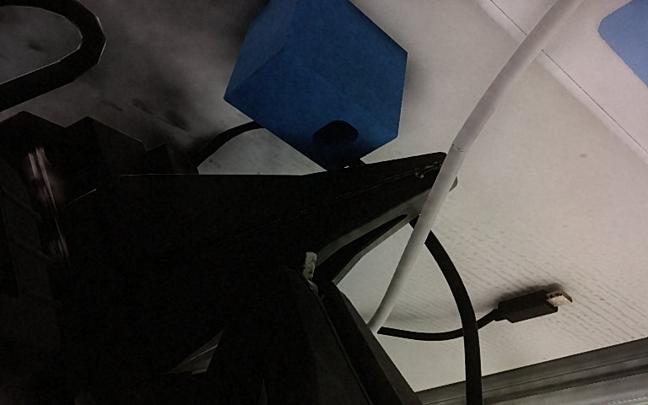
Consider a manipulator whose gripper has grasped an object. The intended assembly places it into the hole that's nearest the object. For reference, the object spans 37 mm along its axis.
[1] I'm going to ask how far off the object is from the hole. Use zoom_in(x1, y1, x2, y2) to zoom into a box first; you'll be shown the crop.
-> zoom_in(220, 50, 460, 290)
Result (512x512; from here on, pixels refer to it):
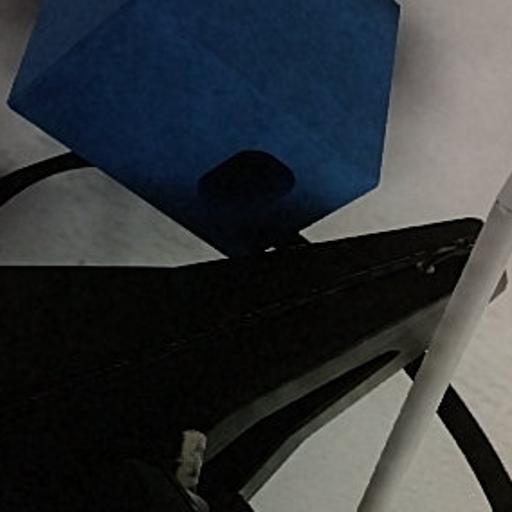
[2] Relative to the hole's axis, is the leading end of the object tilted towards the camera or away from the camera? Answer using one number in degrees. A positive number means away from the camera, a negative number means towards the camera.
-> 0
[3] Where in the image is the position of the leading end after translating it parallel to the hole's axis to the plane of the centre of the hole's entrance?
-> (227, 193)
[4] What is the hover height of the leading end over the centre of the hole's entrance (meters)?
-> 0.0324 m
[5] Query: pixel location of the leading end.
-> (174, 444)
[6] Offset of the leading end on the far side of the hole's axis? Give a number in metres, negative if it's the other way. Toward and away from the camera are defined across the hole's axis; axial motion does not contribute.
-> 0.0020
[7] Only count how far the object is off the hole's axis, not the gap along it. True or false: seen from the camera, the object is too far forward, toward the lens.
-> False
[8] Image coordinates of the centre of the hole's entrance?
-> (245, 184)
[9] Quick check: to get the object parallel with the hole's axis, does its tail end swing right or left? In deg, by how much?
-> right, 1°
